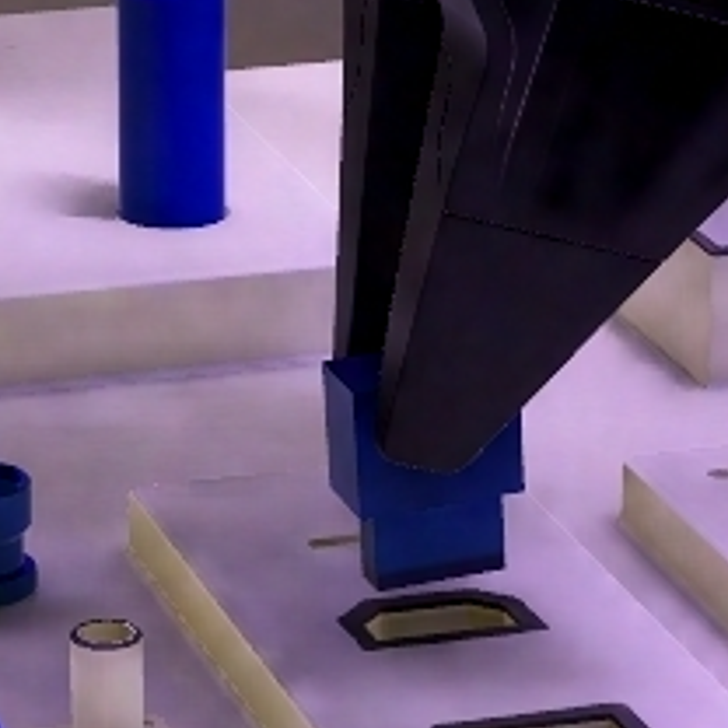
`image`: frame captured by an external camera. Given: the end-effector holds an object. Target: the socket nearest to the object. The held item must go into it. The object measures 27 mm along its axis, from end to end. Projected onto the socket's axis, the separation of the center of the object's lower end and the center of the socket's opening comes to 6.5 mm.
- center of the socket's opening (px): (436, 617)
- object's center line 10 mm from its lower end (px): (427, 492)
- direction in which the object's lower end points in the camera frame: [0.08, 0.92, 0.38]
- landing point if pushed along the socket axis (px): (430, 618)
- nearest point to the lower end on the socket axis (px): (437, 567)

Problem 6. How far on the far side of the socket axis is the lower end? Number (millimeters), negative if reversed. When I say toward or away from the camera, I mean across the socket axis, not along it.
-0.5

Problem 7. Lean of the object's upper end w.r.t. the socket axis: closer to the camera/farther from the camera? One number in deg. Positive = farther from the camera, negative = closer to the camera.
-1

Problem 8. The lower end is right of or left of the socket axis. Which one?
left
